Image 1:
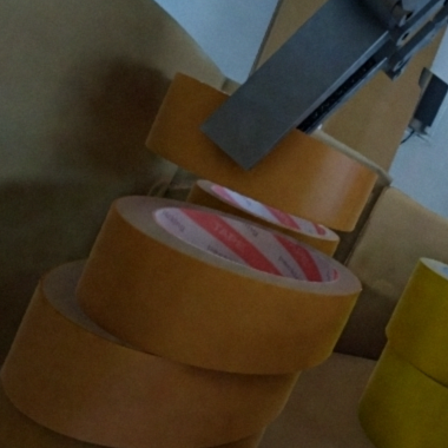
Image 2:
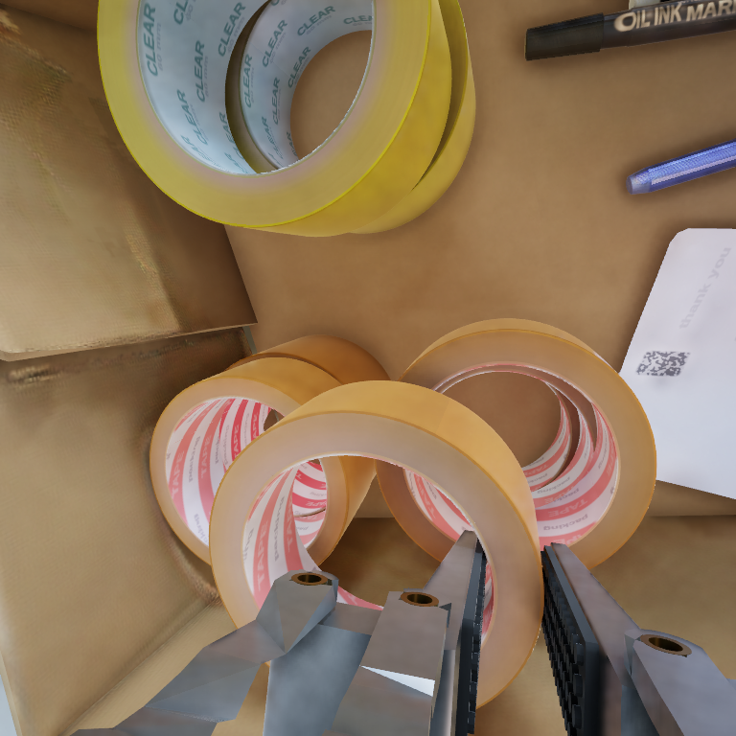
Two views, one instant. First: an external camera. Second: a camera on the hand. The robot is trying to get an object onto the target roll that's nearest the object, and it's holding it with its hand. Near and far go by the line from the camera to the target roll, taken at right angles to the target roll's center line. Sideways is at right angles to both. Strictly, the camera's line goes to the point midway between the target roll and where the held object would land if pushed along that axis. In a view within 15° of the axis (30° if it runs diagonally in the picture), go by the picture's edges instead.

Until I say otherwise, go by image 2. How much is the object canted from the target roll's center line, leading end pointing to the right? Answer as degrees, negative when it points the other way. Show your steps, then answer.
Leading end at x=388, y=516
30 mm back along its center line: x=365, y=565
If it were straight, that would be at x=365, y=565
The difference has a component of 0.7 px to the left
At about 3.32 px/mm, that's 0.7 / 3.32 = 0.2 mm
Its rear end leans asin(0.2 / 30) = 0° that way
Answer: 0
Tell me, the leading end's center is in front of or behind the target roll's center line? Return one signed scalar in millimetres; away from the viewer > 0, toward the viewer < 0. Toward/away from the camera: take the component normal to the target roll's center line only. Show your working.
Image 2: leading end at x=388, y=516, target roll at x=504, y=464
Image 1: leading end at x=262, y=191, target roll at x=257, y=245
Let g be the gap along the axis, d the offset away from image 2's camera, and s the offset to the right in image 2
s ≈ -35.9 mm
In image 2 it looks 20.1 mm out along the axis: 0.39 g + 0.89 d + 0.23 s = 20.1
In image 1 it looks 28.1 mm out along the axis: 0.97 g + 0.09 d - 0.22 s = 28.1
Solving: g = 18.6 mm, d = 23.7 mm
Answer: 23.7
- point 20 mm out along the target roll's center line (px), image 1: x=275, y=205
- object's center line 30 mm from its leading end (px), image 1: x=285, y=140
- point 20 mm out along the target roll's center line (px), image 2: x=505, y=488
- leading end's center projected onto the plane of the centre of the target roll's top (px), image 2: x=398, y=492
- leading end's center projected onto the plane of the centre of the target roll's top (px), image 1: x=248, y=222
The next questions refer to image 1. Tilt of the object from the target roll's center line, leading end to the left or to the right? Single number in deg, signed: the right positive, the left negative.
0
